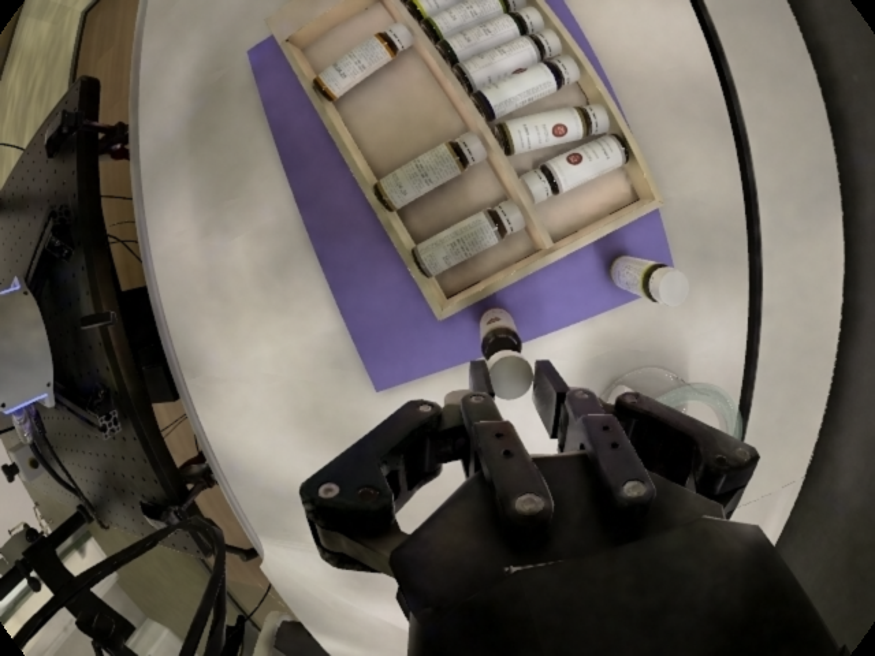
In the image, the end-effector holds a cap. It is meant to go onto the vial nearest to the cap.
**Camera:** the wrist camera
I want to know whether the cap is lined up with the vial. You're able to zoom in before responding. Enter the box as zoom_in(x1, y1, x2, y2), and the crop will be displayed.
zoom_in(430, 290, 570, 430)
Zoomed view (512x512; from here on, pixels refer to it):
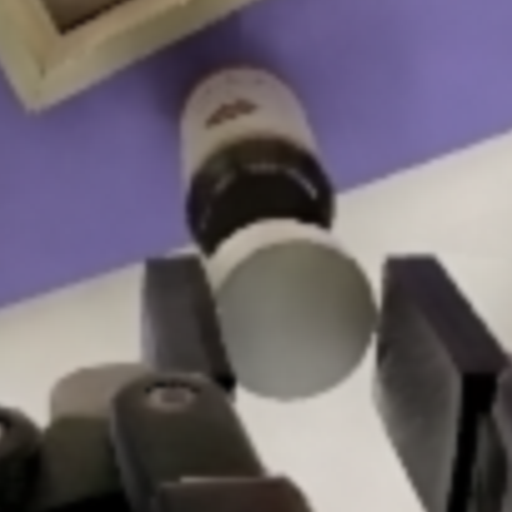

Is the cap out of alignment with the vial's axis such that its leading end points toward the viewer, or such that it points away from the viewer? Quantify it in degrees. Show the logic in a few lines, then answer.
Leading end at (276, 294)
10 mm back along its center line: (289, 314)
If it were straight, that would be at (282, 323)
The difference has a component of 6.9 px toward the viewer
At about 7.24 px/mm, that's 6.9 / 7.24 = 1.0 mm
Its rear end leans asin(1.0 / 10) = 6° that way, so its leading end points away from the viewer
Answer: 6° away

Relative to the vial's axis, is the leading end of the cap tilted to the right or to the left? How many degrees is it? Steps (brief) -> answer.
Leading end at (276, 294)
10 mm back along its center line: (289, 314)
If it were straight, that would be at (282, 323)
The difference has a component of 8.1 px to the right
At about 7.95 px/mm, that's 8.1 / 7.95 = 1.0 mm
Its rear end leans asin(1.0 / 10) = 6° that way, so its leading end points to the left
Answer: 6° left

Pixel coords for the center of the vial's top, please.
(265, 228)

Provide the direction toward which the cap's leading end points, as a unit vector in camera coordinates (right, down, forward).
[0.03, -0.14, 0.99]

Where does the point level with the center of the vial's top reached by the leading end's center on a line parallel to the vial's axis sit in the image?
(263, 227)
